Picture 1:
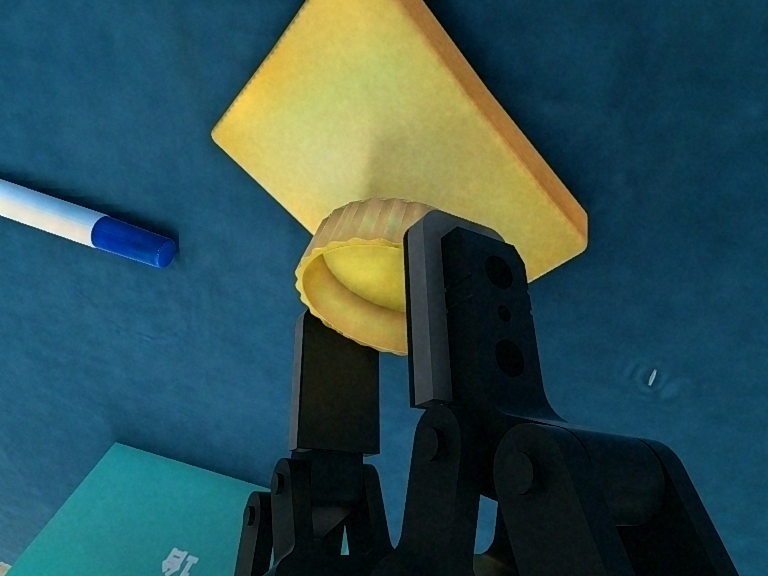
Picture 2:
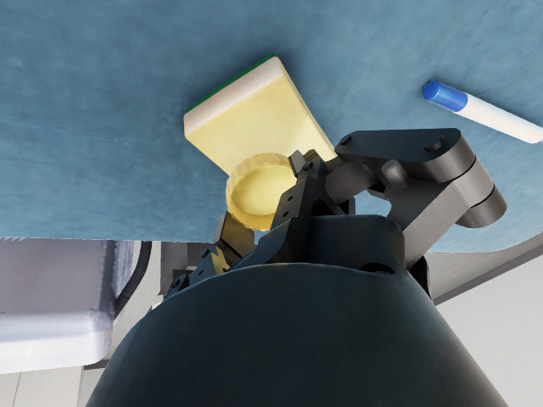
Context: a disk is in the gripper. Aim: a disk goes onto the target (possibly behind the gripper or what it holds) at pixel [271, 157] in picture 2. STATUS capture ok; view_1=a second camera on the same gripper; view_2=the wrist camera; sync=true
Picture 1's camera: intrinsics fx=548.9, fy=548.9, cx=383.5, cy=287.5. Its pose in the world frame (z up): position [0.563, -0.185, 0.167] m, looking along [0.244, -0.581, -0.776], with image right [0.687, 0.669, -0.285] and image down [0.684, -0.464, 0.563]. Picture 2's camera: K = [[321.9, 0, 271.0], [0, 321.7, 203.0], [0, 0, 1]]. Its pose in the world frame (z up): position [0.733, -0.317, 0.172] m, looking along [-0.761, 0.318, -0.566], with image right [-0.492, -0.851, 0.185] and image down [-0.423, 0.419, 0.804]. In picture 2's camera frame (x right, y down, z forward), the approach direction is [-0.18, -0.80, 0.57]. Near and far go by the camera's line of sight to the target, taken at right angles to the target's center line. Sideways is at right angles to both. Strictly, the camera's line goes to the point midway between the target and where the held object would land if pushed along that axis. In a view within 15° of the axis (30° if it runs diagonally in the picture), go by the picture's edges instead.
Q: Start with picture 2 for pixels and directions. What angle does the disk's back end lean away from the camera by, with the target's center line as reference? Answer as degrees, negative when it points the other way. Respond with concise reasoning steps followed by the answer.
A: If it were straight, the disk would be seen about 52° from end-on
It's seen about 35° from end-on
Its back end leans 52 - 35 = 17° toward the camera, so its leading end points away from the camera
Answer: -17
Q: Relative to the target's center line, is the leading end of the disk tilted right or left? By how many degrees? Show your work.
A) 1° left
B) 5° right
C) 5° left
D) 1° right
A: Leading end at (264, 186)
10 mm back along its center line: (268, 195)
If it were straight, that would be at (267, 199)
The difference has a component of 1.5 px right
At about 1.76 px/mm, that's 1.5 / 1.76 = 0.9 mm
Its back end leans asin(0.9 / 10) = 5° that way, so its leading end points left
Answer: C
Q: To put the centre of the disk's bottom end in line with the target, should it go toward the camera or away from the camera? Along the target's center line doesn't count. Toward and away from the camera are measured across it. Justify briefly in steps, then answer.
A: Picture 2: leading end at (264, 186), target at (271, 157)
Picture 1: leading end at (404, 259), target at (391, 184)
Let g be the gap along the axis, d the offset away from picture 2's camera, and s the offset to the right in picture 2
s ≈ -8.6 mm
In picture 2 it looks 15.4 mm out along the axis: 0.74 g + 0.67 d + 0.02 s = 15.4
In picture 1 it looks 13.6 mm out along the axis: 0.49 g - 0.51 d + 0.7 s = 13.6
Solving: g = 29.9 mm, d = -9.8 mm
Answer: away
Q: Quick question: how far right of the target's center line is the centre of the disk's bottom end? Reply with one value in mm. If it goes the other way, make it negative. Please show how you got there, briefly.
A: Leading end at (264, 186), target at (271, 157)
Gap along the axis ≈ 29.9 mm
Pushed straight on, it lands at (256, 150)
Its miss has a component of 13.1 px left
Scale that way ≈ 1.53 px/mm
Offset = 13.1 / 1.53 = 8.6 mm
Answer: -8.6
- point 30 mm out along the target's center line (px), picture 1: (358, 234)
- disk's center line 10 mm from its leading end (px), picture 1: (395, 291)
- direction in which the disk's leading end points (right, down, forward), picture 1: [0.23, -0.79, 0.56]
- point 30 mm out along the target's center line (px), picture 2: (280, 192)
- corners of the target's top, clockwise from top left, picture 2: (178, 139), (282, 73), (344, 170), (264, 209)
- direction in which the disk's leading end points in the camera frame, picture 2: [-0.22, -0.58, 0.79]
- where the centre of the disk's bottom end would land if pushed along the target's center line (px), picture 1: (430, 206)
